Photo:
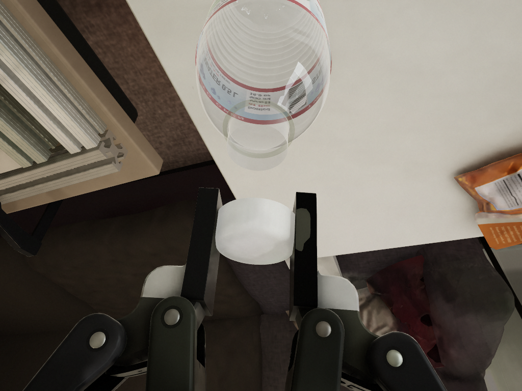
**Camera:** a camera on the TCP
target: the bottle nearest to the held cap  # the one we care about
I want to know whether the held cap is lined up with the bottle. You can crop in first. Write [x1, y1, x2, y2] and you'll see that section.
[140, 90, 360, 310]
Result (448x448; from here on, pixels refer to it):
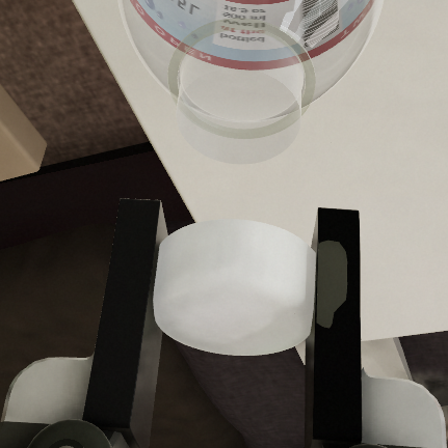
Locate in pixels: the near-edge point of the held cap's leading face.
(241, 217)
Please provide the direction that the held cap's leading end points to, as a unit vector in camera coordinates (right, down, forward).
[0.07, -0.82, 0.57]
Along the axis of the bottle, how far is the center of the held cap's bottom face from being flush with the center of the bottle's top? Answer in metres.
0.022 m
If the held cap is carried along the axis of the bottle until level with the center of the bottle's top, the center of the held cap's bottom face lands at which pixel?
(244, 175)
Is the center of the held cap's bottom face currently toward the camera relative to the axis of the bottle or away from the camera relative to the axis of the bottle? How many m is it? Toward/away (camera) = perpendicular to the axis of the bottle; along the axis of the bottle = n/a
0.014 m away
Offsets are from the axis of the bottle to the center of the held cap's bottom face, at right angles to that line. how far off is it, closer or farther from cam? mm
farther, 14 mm
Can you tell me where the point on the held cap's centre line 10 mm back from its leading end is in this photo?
(233, 315)
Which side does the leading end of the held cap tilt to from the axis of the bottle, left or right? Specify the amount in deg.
1° right
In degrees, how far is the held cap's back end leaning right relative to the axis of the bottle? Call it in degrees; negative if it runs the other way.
-1
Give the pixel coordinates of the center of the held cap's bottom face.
(238, 263)
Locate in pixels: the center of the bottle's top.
(238, 119)
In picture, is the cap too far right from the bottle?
Yes
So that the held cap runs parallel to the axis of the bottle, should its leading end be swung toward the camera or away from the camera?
Away
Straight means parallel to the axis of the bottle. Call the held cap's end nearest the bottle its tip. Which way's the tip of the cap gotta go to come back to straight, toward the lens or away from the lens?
Away
